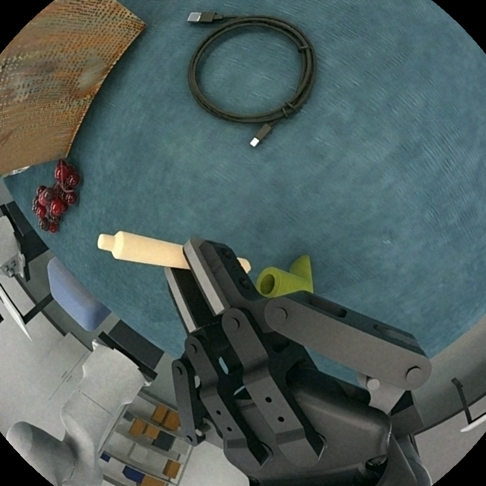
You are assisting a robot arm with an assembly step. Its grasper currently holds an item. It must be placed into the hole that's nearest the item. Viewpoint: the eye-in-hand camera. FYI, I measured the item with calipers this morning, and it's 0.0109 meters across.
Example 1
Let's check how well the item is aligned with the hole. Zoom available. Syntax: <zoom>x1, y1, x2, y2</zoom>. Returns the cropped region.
<zoom>220, 230, 320, 330</zoom>
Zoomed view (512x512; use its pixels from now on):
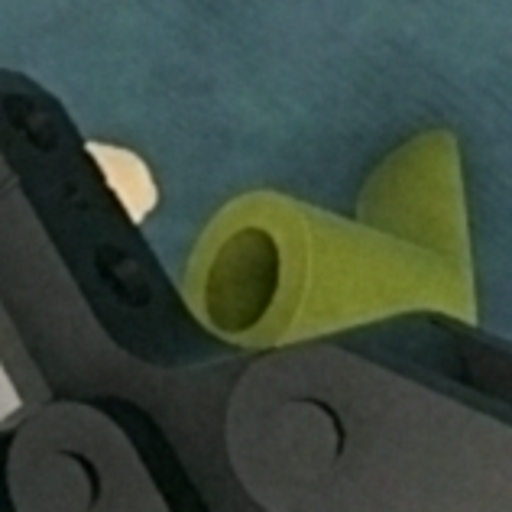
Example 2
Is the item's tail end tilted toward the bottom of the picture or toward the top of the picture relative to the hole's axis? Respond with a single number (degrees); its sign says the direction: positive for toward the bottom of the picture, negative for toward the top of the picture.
+7
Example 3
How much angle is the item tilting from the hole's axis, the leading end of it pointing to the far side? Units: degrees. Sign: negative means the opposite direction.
+22
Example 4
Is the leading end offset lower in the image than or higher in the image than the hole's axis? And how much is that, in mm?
6.7 mm higher
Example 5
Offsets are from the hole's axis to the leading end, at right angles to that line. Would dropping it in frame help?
Yes
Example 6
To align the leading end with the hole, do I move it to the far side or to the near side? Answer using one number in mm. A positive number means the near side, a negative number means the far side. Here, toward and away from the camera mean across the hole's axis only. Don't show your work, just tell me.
+4.3
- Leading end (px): (145, 196)
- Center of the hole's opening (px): (241, 279)
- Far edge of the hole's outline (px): (209, 268)
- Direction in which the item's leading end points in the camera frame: [0.58, 0.18, 0.79]
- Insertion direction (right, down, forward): [0.80, 0.35, 0.49]
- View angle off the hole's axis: 50 degrees
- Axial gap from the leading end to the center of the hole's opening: 17.0 mm
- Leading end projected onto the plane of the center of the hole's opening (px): (238, 229)
